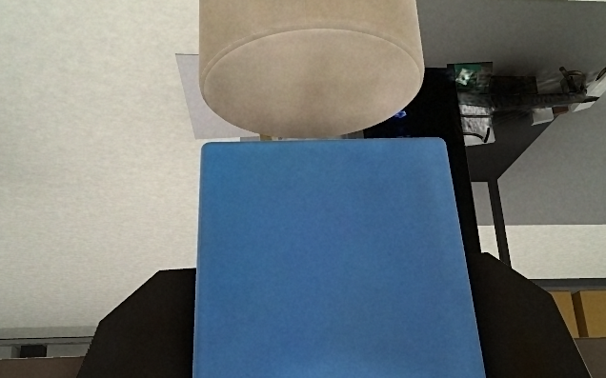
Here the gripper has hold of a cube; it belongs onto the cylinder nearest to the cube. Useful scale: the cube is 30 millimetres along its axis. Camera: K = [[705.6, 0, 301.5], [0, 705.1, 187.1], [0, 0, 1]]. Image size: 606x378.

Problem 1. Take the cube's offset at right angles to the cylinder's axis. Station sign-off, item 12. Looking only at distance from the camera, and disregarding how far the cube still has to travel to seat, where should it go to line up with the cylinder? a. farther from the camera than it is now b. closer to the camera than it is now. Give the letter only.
b
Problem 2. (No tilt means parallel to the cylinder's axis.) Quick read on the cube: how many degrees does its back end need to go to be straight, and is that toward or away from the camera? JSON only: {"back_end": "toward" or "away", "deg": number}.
{"back_end": "away", "deg": 8}
